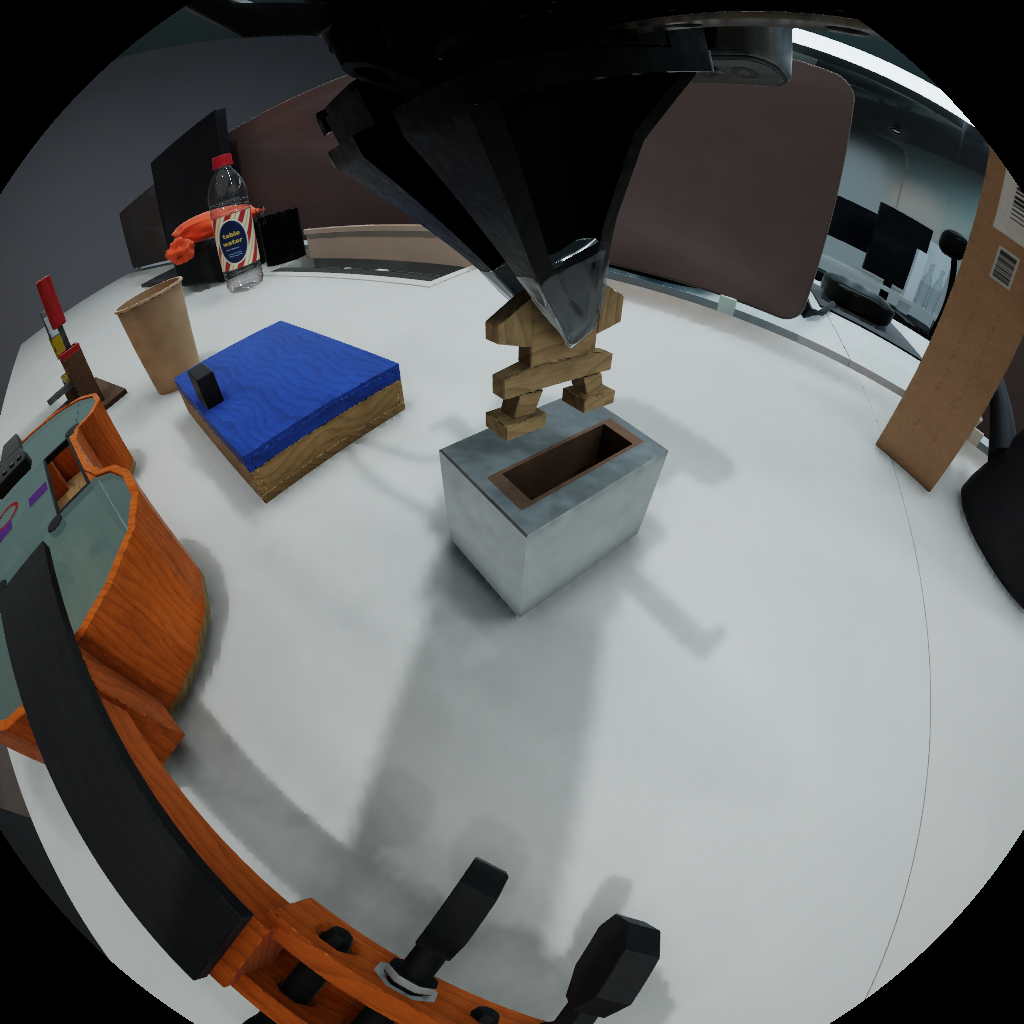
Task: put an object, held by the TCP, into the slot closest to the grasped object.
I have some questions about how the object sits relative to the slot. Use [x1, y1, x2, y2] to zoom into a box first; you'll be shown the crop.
[330, 260, 630, 560]
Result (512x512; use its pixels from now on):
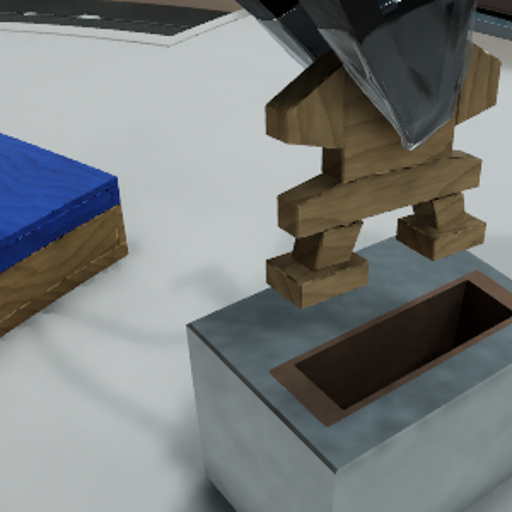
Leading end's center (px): (382, 261)
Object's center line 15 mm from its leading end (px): (387, 189)
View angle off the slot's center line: 50°
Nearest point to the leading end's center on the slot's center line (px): (424, 266)
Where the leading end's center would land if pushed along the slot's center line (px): (374, 332)

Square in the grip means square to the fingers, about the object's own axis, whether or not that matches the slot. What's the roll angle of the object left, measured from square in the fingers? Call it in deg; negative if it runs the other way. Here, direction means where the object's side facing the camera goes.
+1

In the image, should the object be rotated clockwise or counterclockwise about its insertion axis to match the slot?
counterclockwise

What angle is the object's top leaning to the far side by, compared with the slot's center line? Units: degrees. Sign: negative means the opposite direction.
+6

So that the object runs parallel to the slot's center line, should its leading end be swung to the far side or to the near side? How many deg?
6° to the far side
